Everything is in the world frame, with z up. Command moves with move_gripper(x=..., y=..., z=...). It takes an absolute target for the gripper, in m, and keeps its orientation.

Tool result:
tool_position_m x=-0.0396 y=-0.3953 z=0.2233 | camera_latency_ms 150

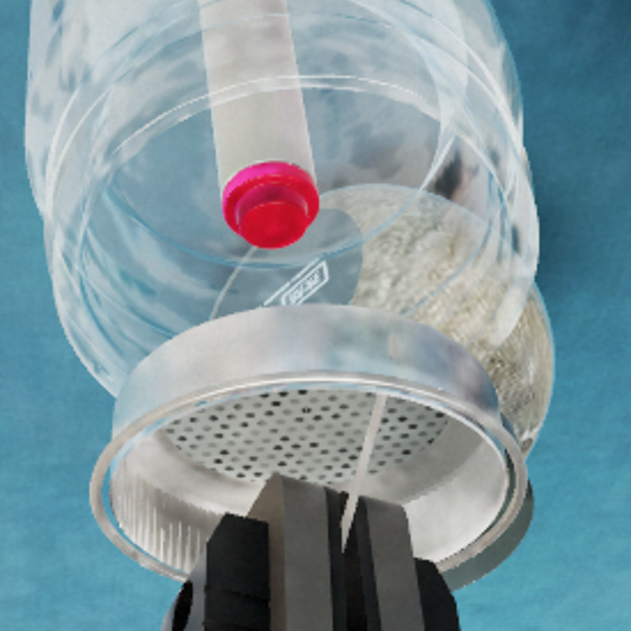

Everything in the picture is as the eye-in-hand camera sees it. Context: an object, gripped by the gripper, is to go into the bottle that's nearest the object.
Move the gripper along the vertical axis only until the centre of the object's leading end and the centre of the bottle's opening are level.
move_gripper(x=-0.0396, y=-0.3953, z=0.2134)
